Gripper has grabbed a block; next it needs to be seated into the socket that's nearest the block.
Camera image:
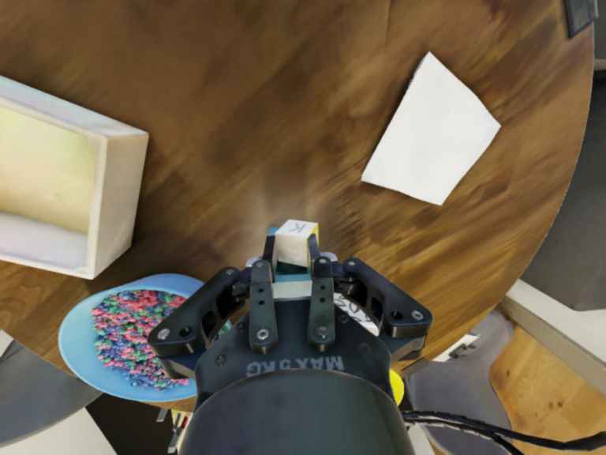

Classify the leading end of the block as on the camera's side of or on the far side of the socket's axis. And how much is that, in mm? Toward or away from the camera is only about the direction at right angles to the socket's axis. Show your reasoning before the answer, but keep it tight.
Leading end at (298, 255), socket at (293, 264)
Gap along the axis ≈ 3.9 mm
Pushed straight in, it lands at (298, 259)
Its miss has a component of 5.4 px away from the camera
Scale that way ≈ 0.59 px/mm
Offset = 5.4 / 0.59 = 9.2 mm
Answer: Far side, 9.2 mm
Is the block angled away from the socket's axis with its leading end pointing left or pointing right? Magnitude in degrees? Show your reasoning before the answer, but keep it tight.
Leading end at (298, 255)
20 mm back along its center line: (297, 236)
If it were straight, that would be at (299, 236)
The difference has a component of 1.8 px left
At about 1.13 px/mm, that's 1.8 / 1.13 = 1.6 mm
Its back end leans asin(1.6 / 20) = 5° that way, so its leading end points right
Answer: Right, 5 deg
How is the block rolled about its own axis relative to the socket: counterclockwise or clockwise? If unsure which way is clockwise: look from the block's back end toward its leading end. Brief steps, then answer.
Across its leading end, its midline runs from (284, 252) to (313, 258)
Matched to the socket, that would run from (283, 257) to (314, 254)
So it's rolled about 29° clockwise
Answer: Clockwise
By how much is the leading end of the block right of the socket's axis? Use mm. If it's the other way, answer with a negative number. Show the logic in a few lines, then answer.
Leading end at (298, 255), socket at (293, 264)
Gap along the axis ≈ 3.9 mm
Pushed straight in, it lands at (298, 259)
Its miss has a component of 5.6 px right
Scale that way ≈ 1.09 px/mm
Offset = 5.6 / 1.09 = 5.1 mm
Answer: 5.1
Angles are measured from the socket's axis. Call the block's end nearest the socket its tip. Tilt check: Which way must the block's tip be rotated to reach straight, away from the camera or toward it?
The tip must be rotated 4° toward the camera.
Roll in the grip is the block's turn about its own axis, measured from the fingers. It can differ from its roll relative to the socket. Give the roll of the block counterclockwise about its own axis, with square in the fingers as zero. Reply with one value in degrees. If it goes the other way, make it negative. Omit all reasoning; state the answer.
-25
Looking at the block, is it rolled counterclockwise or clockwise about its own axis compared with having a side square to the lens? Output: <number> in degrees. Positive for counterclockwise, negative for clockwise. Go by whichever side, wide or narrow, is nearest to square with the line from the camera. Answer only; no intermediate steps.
-25
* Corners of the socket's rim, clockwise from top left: (275, 256), (307, 255), (312, 273), (276, 275)
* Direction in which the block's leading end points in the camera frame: [0.05, 0.89, 0.46]
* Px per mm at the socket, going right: 1.1
